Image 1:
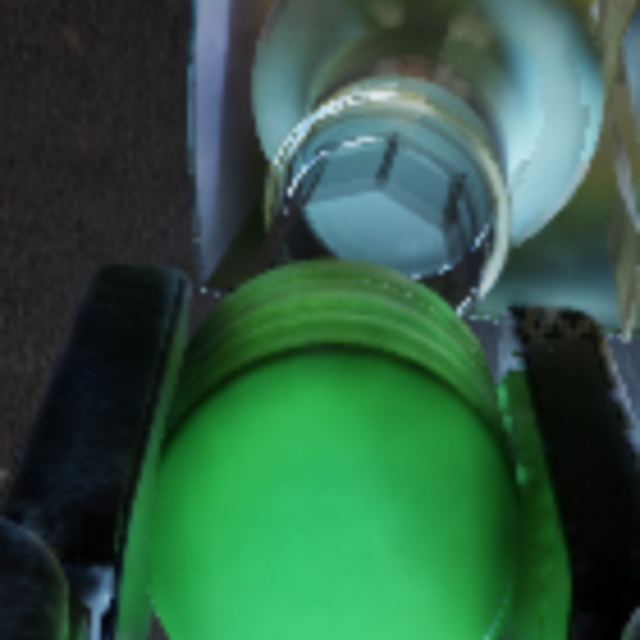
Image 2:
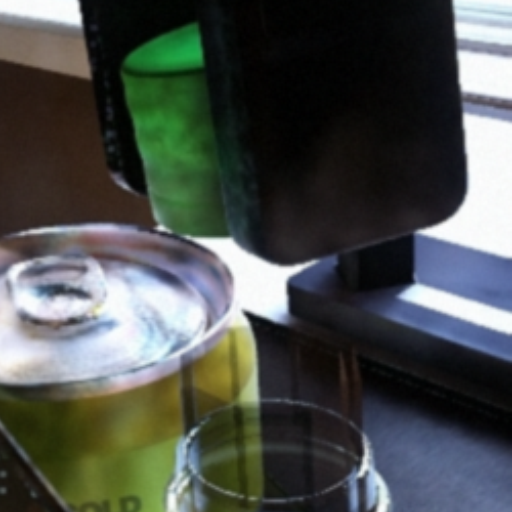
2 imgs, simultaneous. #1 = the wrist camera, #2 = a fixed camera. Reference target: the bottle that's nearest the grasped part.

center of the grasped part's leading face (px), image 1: (332, 423)
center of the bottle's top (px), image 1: (364, 286)
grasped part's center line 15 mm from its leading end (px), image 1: (332, 518)
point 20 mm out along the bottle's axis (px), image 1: (330, 389)
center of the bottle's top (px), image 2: (267, 366)
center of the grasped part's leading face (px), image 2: (275, 191)
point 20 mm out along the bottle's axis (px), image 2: (258, 205)
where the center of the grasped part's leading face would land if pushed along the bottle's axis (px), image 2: (283, 359)
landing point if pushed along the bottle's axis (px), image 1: (366, 310)
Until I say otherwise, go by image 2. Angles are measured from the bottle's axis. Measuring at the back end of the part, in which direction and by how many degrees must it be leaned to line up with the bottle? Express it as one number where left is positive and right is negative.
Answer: -8°
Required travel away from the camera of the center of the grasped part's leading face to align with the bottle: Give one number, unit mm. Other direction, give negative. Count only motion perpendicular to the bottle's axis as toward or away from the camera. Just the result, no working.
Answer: -1.4
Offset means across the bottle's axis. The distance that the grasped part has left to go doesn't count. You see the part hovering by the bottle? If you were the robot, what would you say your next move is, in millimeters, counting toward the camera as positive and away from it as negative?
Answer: +1.4 mm
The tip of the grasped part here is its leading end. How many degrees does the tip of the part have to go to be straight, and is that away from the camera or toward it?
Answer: 5°, away from the camera
